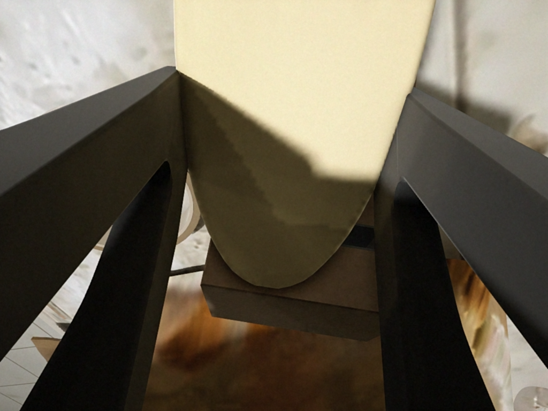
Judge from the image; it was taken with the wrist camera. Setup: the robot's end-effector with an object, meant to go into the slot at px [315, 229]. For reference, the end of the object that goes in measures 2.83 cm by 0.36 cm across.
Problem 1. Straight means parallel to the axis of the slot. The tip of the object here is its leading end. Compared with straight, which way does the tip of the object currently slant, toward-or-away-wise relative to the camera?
Toward the camera
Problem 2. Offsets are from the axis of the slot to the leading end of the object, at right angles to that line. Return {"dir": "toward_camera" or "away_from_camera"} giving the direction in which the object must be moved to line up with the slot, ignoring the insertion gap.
{"dir": "away_from_camera"}
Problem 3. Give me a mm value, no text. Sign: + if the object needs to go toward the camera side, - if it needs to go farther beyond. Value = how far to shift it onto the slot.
-16.7
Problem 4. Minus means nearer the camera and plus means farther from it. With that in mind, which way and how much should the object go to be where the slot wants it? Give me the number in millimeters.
+16.7 mm
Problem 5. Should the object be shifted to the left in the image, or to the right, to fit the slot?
It should be shifted to the right.
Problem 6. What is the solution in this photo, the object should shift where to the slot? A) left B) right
B
